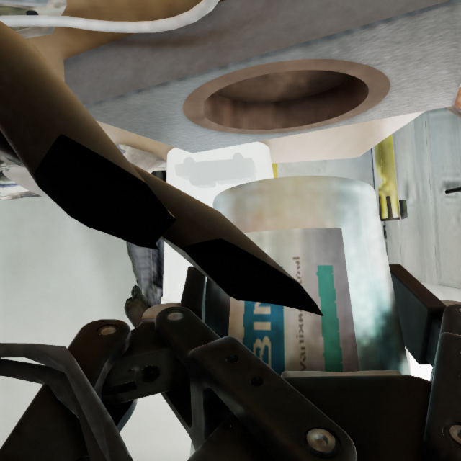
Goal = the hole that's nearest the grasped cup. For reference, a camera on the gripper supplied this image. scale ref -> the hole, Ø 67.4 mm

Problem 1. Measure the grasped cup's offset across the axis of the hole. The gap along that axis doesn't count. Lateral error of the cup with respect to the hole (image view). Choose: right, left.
Right

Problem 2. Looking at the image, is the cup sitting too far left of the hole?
No

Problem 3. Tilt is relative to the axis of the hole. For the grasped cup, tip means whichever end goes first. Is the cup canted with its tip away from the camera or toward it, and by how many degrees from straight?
Tip away from the camera, 9°

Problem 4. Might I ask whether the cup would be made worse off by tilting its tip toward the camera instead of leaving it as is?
No
